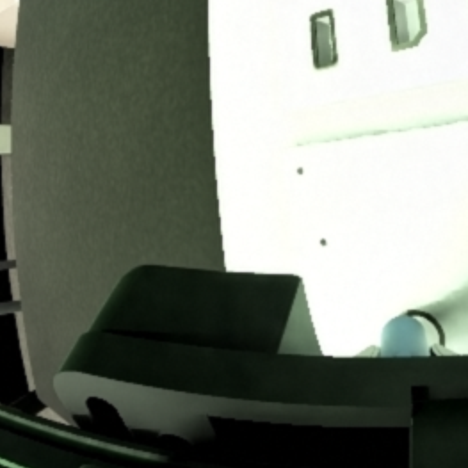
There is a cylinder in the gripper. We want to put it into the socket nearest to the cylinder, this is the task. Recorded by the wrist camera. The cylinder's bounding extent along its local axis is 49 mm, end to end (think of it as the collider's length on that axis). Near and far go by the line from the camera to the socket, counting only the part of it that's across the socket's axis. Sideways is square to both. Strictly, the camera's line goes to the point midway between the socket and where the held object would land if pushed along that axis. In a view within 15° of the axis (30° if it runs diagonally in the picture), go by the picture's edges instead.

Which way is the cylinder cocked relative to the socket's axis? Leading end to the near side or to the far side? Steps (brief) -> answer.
Leading end at (403, 336)
20 mm back along its center line: (404, 353)
If it were straight, that would be at (375, 355)
The difference has a component of 19.8 px to the near side
At about 2.52 px/mm, that's 19.8 / 2.52 = 7.9 mm
Its rear end leans asin(7.9 / 20) = 23° that way, so its leading end points to the far side
Answer: Far side
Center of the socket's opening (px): (417, 337)
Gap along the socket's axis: 7.6 mm
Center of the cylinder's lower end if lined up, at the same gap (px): (408, 344)
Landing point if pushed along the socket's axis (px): (412, 329)
